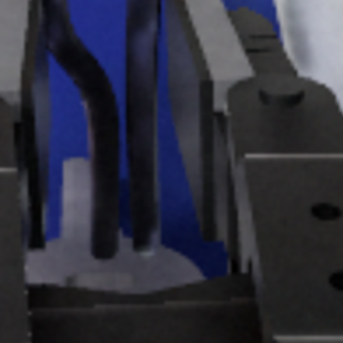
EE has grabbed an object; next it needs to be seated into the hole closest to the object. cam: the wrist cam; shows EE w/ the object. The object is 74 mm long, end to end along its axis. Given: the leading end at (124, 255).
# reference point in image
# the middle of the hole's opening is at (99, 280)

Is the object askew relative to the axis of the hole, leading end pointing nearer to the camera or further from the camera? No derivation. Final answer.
further
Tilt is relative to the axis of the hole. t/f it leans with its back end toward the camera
true
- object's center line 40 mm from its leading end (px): (125, 61)
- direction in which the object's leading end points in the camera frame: [0.03, 0.90, 0.45]
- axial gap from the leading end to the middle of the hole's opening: 5 mm
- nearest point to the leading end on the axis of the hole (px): (100, 255)
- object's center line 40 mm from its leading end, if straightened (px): (126, 30)
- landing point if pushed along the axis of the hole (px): (124, 281)
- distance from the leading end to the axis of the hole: 4 mm
